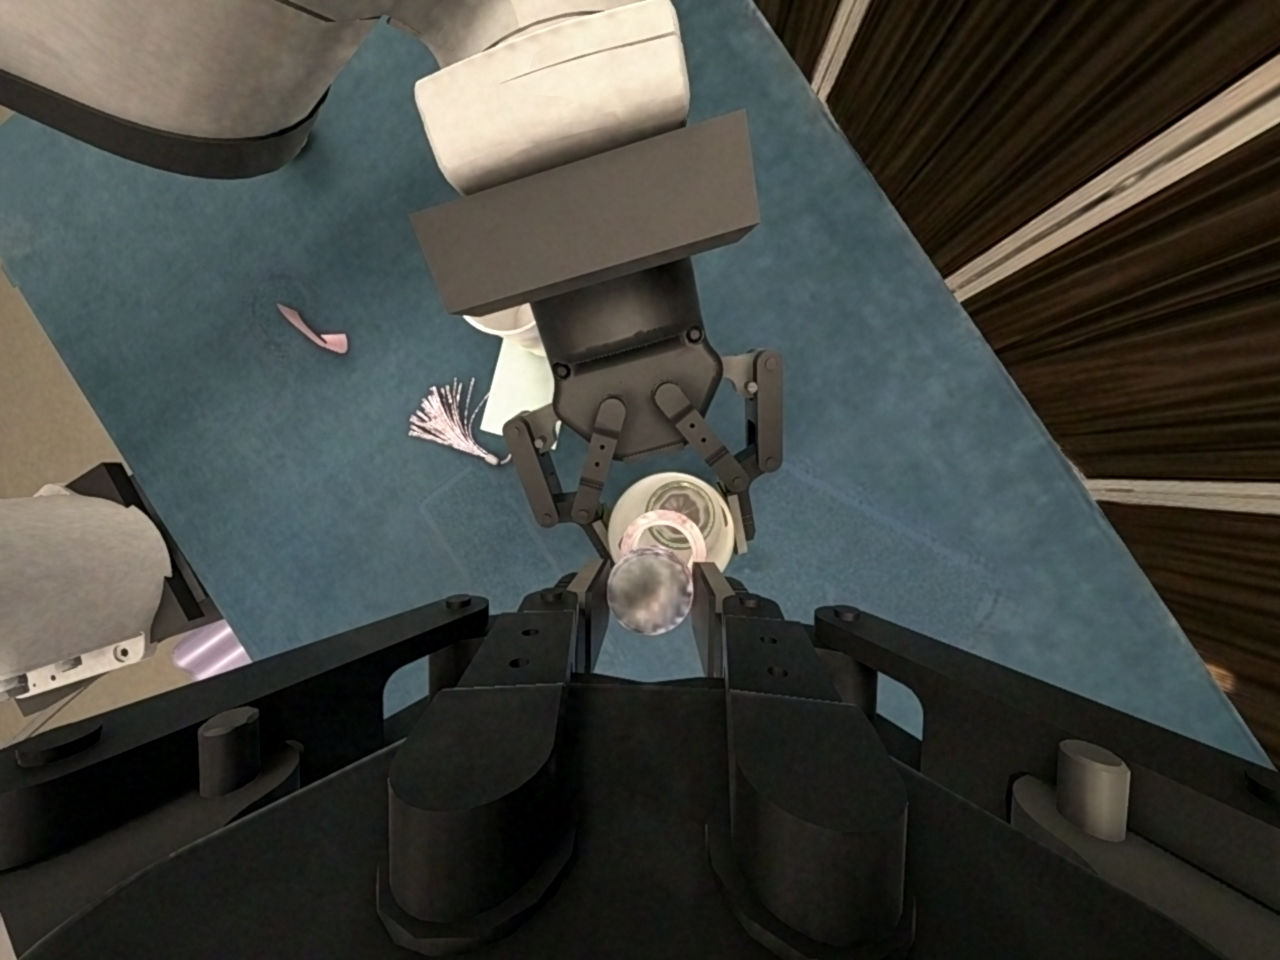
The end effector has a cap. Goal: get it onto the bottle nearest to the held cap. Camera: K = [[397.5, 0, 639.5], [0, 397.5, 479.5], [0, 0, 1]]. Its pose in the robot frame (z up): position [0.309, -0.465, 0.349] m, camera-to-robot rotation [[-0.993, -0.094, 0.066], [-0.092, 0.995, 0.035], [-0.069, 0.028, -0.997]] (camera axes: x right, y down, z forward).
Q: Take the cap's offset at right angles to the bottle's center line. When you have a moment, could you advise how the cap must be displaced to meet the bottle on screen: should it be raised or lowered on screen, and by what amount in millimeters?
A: Raised, 9.3 mm

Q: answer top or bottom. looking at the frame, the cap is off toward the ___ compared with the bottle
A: bottom

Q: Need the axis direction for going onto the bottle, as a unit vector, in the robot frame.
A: [0.00, 0.00, -1.00]

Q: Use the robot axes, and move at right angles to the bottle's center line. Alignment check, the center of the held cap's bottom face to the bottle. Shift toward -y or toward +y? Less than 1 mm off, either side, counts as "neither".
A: -y

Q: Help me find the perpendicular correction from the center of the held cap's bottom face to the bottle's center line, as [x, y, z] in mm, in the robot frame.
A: [-2.5, -9.6, 0.0]

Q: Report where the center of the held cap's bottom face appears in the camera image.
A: [651, 586]

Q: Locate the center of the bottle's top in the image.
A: [661, 555]

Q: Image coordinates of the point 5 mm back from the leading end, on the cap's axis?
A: [651, 591]

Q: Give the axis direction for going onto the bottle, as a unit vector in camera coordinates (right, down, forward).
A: [0.07, -0.03, 1.00]

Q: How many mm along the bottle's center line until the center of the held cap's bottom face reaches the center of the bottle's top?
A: Can't tell exactly when looking along the axis: roughly 0 to 14 mm. A side view would help.

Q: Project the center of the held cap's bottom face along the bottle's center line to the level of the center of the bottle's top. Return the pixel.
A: [651, 582]
